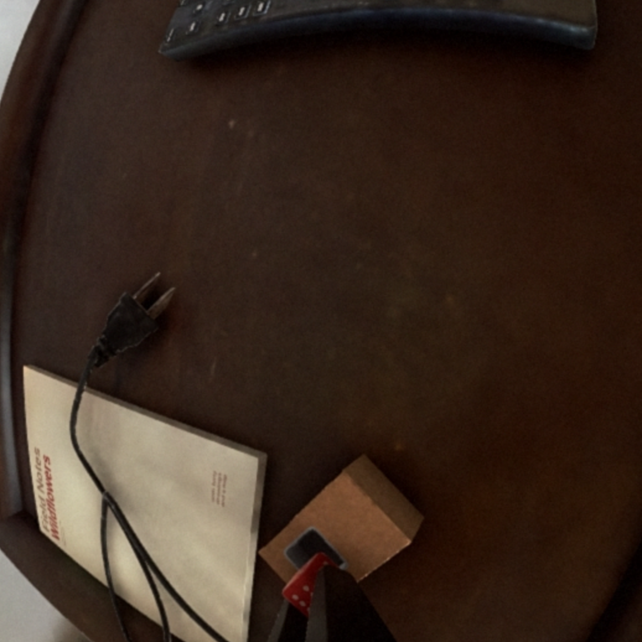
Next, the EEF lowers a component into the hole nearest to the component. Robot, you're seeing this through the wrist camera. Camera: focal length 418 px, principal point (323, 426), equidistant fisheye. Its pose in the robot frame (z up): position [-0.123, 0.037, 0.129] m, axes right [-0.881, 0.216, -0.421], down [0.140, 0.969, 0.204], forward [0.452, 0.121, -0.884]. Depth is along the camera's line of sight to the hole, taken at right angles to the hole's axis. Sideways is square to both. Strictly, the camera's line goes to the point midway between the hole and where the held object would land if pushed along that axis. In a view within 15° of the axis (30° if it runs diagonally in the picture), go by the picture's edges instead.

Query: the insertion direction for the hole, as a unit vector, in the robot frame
[0.00, 0.00, -1.00]
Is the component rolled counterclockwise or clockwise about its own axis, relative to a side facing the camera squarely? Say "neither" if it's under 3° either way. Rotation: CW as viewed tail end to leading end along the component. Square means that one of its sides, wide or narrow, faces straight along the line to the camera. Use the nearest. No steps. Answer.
Clockwise
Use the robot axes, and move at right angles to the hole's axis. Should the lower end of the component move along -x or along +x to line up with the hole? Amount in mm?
+x, 3.3 mm
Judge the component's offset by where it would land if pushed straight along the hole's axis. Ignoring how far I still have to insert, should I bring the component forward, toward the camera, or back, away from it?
I should bring it forward.
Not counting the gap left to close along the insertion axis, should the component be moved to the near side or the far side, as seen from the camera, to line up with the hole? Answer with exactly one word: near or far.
near
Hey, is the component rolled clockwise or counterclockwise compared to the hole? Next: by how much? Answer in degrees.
Counterclockwise, 2°
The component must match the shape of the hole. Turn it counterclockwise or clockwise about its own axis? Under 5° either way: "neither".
neither
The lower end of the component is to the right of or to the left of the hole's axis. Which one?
Right
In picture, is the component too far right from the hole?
Yes
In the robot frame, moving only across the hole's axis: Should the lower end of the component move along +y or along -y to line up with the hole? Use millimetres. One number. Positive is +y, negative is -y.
-5.0
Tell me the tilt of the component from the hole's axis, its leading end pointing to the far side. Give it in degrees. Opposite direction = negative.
0
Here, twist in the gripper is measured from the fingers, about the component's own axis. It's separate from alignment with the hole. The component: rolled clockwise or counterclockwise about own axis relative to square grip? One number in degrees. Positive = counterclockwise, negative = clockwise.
+2
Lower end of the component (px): (324, 574)
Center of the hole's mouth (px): (314, 558)
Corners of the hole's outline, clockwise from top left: (284, 552), (312, 527), (347, 564), (317, 587)
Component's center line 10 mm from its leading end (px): (313, 591)
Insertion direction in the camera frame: [0.42, -0.20, 0.88]
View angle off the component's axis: 41°
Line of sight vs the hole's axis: 40°
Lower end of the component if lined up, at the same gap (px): (312, 561)
